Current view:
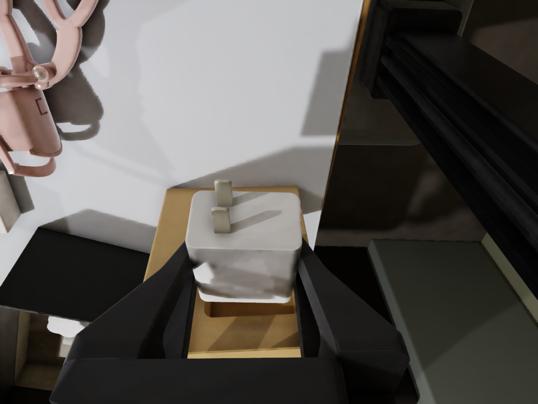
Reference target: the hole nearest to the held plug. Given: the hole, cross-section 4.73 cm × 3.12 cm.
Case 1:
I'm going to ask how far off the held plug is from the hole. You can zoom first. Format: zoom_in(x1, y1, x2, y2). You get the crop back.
zoom_in(130, 110, 420, 400)
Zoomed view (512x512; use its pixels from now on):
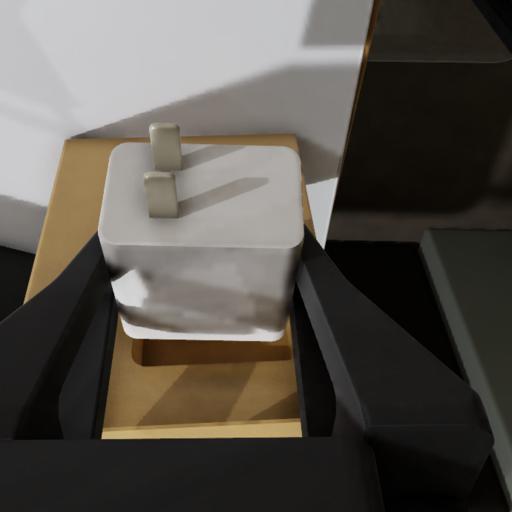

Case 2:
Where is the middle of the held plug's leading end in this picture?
[206, 293]

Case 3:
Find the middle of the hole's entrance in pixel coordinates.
[215, 318]

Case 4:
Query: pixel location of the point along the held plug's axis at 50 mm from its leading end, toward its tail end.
[203, 190]

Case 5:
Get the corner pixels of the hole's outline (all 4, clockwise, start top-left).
[137, 280], [289, 275], [302, 359], [130, 367]

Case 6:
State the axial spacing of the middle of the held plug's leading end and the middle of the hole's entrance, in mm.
13.1 mm

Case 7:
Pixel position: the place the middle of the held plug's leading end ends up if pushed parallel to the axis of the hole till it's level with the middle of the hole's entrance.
[207, 323]

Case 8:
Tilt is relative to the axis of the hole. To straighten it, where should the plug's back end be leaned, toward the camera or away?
It should be leaned away from the camera.

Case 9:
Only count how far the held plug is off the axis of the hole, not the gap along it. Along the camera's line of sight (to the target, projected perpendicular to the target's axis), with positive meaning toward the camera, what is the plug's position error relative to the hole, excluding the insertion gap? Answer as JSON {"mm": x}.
{"mm": 2.0}

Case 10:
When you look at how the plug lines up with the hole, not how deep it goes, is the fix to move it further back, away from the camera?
Yes

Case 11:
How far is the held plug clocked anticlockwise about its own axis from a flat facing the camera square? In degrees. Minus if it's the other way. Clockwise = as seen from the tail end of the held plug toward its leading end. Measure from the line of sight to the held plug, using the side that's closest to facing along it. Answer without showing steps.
-4.0

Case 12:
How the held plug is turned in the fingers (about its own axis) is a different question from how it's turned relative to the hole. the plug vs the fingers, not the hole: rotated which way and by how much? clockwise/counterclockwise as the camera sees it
clockwise, 1.6°

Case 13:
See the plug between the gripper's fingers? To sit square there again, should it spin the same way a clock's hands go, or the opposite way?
It should spin the opposite way to a clock's hands, by 1.6°.

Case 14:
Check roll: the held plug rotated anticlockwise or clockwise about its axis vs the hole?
clockwise

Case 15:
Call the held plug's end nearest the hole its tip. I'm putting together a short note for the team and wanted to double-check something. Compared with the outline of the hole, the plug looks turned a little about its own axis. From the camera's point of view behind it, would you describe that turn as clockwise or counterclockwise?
Clockwise

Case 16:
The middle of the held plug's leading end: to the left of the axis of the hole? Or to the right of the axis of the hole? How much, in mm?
left, 2.3 mm

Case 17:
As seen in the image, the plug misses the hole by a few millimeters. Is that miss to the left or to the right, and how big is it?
To the left, 2.3 mm
